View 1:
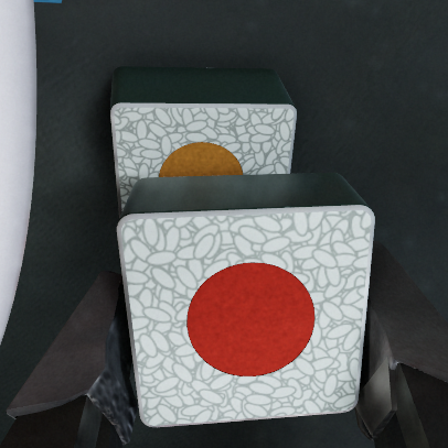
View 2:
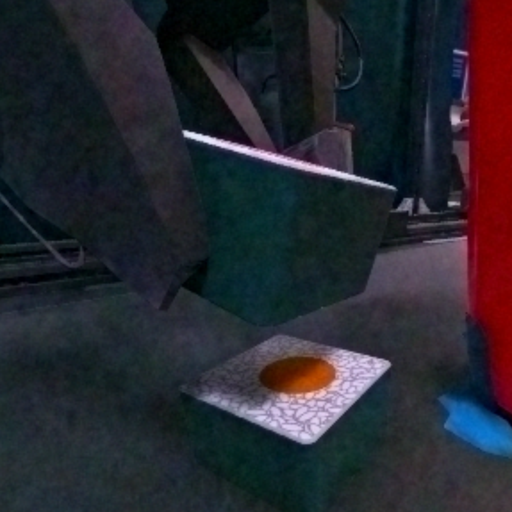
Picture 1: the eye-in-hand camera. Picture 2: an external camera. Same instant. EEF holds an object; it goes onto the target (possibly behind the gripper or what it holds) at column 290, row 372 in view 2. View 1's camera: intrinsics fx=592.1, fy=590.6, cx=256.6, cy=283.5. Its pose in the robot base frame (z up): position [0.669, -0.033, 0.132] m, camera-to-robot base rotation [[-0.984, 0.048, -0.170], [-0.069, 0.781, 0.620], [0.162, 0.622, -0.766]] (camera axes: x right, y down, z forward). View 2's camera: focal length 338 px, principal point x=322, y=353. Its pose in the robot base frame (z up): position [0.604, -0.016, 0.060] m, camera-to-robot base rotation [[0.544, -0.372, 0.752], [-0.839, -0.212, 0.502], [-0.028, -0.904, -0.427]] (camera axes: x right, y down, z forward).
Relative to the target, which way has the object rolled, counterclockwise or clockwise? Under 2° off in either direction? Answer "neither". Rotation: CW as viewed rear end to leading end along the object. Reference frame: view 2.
Counterclockwise
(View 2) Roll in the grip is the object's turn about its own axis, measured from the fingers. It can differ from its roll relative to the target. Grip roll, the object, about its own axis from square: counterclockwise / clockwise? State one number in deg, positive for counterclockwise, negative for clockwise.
-1
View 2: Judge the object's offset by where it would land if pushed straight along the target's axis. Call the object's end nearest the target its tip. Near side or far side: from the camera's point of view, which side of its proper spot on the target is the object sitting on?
Near side
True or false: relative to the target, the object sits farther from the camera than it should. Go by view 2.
False
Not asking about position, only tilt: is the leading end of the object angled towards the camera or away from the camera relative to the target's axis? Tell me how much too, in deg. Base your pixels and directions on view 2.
6° away
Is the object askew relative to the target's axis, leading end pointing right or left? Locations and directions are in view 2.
Left
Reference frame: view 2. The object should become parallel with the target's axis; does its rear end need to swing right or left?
Left
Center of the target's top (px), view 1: x=205, y=189
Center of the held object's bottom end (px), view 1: x=242, y=271
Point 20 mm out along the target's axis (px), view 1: x=215, y=242
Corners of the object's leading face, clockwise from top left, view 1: x=131, y=177, x=345, y=171, x=337, y=353, x=149, y=361
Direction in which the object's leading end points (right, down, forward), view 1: [-0.07, -0.40, 0.91]
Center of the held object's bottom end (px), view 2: x=251, y=272
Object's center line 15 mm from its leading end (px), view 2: x=263, y=192
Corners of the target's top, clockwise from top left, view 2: x=172, y=386, x=279, y=332, x=395, y=359, x=310, y=445
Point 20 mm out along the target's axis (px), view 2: x=283, y=288
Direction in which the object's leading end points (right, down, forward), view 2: [-0.25, 0.85, 0.46]
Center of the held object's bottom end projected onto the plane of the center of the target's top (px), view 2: x=263, y=376
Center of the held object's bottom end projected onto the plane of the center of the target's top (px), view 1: x=227, y=205
